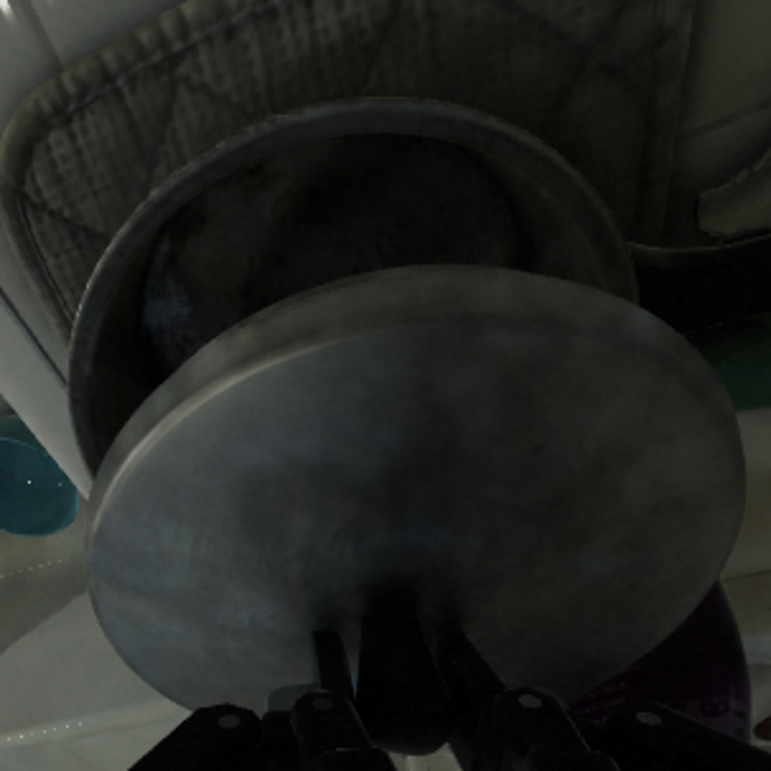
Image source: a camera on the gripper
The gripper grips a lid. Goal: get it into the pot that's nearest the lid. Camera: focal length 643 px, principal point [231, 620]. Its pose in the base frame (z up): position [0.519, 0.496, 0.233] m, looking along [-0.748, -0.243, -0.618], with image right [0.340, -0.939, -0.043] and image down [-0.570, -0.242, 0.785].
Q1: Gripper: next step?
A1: Move the lid 7 mm to the left and 10 mm toward the viewer. Then guide it straight in.
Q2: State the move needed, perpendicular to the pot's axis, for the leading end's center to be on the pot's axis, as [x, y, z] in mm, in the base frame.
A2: [4.3, 10.9, 0.0]
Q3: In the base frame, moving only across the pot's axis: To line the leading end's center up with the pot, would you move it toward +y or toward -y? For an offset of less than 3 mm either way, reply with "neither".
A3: +y
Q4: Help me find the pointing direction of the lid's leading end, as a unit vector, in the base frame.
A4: [0.00, 0.02, -1.00]
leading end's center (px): [379, 544]
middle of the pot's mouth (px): [342, 432]
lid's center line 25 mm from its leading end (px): [391, 615]
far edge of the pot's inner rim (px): [364, 594]
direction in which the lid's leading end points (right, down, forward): [0.02, -0.79, 0.61]
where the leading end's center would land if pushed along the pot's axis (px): [366, 454]
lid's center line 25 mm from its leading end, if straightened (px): [388, 614]
